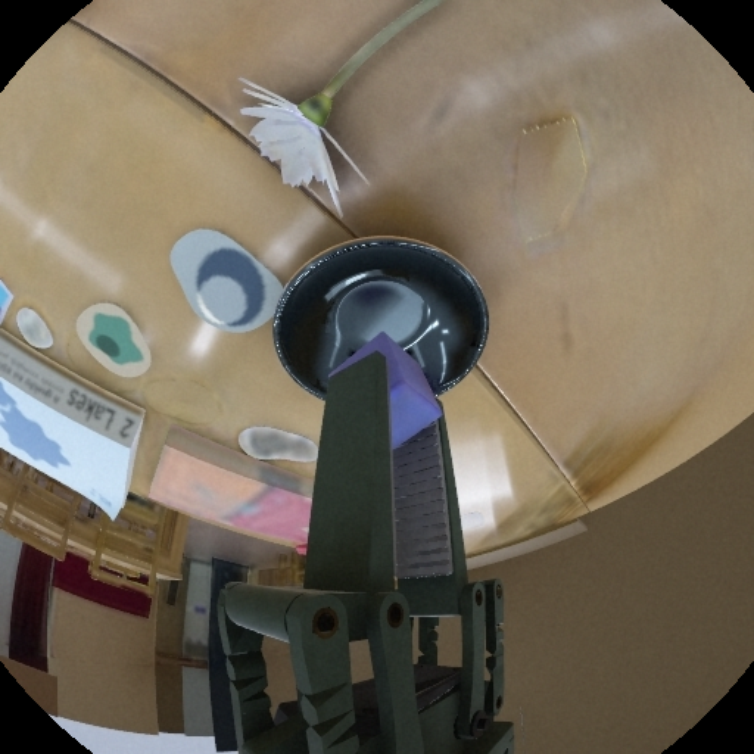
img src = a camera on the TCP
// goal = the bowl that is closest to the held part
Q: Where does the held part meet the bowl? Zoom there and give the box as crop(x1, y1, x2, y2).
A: crop(170, 110, 530, 470)
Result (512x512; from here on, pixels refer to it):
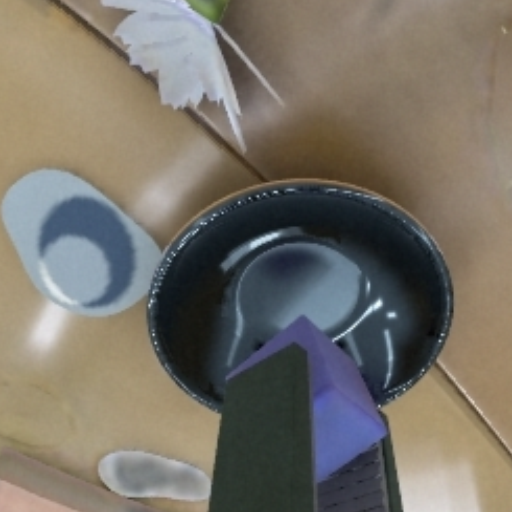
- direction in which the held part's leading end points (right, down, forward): [-0.22, -0.67, 0.71]
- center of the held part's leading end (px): (292, 369)

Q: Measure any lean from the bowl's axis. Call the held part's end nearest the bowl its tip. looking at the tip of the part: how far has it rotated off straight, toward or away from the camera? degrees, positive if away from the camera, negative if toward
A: +3°

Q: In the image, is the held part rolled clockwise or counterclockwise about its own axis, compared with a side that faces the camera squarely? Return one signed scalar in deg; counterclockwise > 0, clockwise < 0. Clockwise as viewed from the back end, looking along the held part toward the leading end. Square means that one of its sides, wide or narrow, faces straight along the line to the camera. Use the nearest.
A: 26
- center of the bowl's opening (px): (303, 334)
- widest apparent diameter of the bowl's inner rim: 290 px
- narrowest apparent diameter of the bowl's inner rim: 229 px

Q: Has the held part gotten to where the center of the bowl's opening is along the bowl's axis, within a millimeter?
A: no

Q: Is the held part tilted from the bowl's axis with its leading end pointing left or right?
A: left

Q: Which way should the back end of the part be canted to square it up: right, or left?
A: It should be canted left.
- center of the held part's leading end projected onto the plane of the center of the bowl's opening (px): (290, 337)
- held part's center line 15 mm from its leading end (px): (304, 405)
